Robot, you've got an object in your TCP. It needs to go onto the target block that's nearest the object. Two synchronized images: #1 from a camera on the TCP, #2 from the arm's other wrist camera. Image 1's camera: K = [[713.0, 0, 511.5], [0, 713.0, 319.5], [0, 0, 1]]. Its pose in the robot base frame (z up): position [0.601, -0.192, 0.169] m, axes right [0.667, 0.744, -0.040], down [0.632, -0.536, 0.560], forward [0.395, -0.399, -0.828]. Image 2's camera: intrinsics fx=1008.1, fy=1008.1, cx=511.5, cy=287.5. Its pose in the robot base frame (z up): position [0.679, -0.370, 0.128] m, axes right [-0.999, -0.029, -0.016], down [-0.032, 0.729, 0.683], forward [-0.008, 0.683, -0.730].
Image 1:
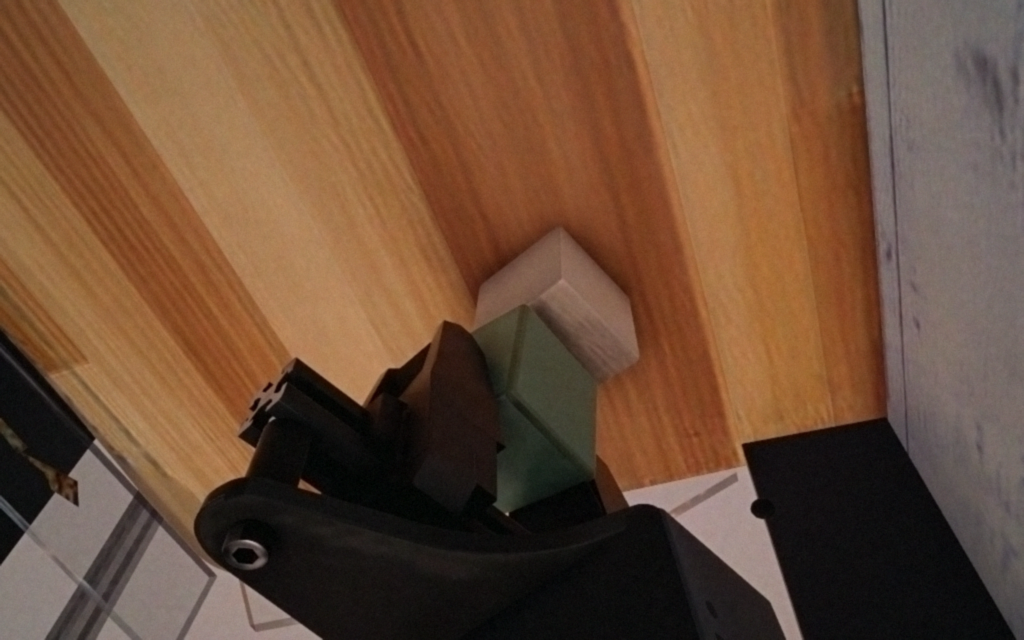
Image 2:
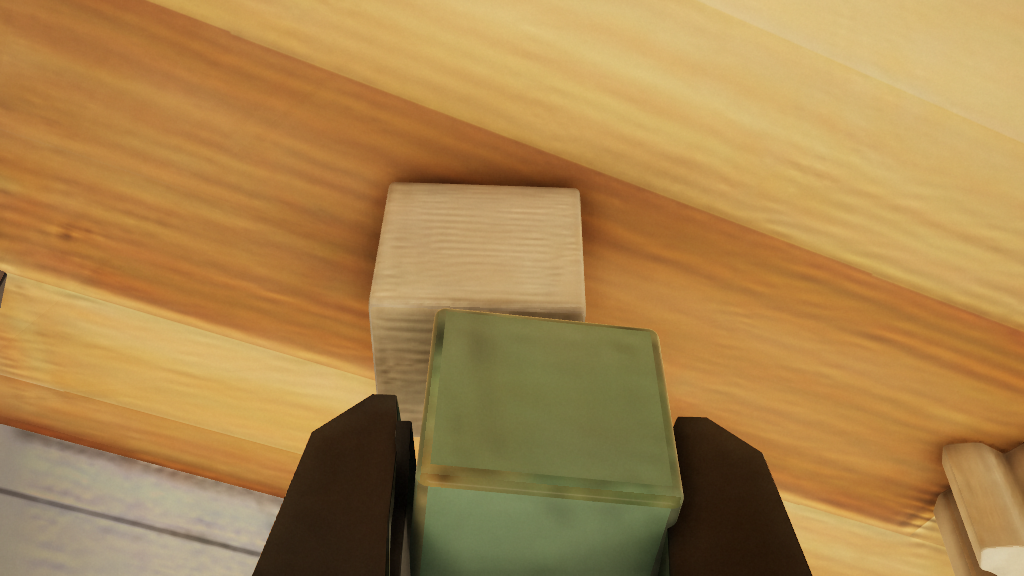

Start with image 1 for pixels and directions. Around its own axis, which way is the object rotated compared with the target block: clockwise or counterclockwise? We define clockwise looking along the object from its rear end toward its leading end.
clockwise
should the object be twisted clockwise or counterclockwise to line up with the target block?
counterclockwise
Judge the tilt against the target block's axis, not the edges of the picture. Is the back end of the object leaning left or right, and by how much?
Left, 4°
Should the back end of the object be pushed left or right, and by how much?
Right, 4°
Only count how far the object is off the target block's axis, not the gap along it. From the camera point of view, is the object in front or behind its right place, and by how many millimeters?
In front, 1.7 mm
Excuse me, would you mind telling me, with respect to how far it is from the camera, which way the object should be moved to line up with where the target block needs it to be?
Farther from the camera
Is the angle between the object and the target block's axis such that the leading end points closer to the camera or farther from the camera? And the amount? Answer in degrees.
closer, 4 degrees
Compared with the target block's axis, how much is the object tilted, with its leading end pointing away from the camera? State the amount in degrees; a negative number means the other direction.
-4
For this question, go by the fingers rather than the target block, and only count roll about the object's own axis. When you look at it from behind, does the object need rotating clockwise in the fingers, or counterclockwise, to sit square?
counterclockwise
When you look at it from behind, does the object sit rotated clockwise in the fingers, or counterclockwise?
clockwise
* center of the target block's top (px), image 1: (555, 353)
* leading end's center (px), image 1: (511, 369)
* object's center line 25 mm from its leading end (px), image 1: (498, 450)
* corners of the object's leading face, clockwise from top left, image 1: (423, 355), (525, 299), (600, 383), (499, 428)
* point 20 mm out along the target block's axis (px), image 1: (556, 408)
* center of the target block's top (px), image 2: (476, 380)
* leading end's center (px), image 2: (533, 398)
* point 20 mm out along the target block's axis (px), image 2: (470, 493)
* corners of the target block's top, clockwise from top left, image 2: (365, 305), (587, 312), (572, 446), (379, 440)
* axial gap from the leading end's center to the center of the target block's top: 8.7 mm
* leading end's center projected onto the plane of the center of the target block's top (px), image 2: (533, 351)
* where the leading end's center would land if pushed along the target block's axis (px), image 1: (513, 347)
